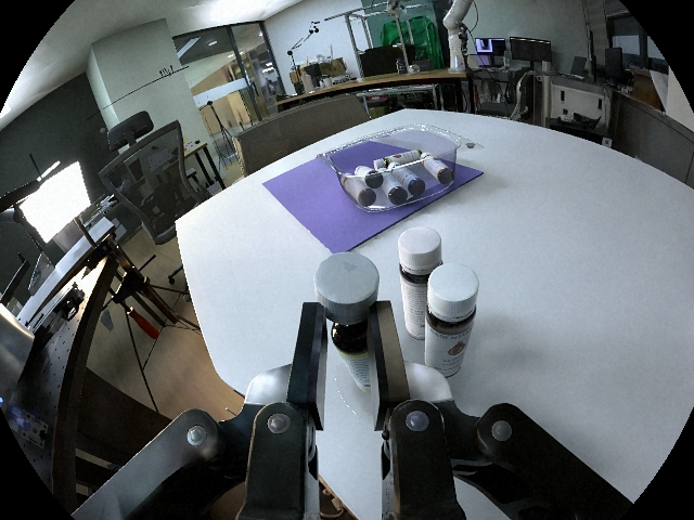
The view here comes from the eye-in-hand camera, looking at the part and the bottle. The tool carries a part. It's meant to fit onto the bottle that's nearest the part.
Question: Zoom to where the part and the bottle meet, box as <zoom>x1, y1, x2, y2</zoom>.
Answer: <zoom>290, 240, 420, 370</zoom>
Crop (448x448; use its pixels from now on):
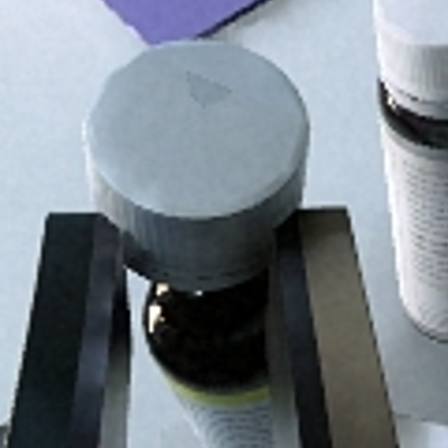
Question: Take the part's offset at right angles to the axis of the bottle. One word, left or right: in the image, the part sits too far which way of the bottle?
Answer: right
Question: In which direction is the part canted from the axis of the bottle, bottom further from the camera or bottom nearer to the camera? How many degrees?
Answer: 11.8° further
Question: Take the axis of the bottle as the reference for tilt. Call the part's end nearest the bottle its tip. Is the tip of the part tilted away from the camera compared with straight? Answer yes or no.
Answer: yes
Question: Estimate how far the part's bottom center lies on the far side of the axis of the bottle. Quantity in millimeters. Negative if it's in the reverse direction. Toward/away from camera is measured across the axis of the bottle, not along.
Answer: -3.6
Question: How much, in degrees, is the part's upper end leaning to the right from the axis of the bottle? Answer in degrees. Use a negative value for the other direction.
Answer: 10.3
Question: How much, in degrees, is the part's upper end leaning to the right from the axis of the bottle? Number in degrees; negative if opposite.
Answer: 10.3
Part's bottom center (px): (197, 199)
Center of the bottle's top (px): (214, 266)
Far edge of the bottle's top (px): (196, 219)
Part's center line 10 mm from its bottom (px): (197, 144)
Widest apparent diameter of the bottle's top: 132 px
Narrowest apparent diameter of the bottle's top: 105 px
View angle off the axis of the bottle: 37.4°
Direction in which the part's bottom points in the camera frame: [0.00, 0.65, 0.76]
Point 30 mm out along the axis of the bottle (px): (146, 89)
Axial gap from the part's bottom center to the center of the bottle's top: 16.5 mm
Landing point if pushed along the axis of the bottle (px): (229, 286)
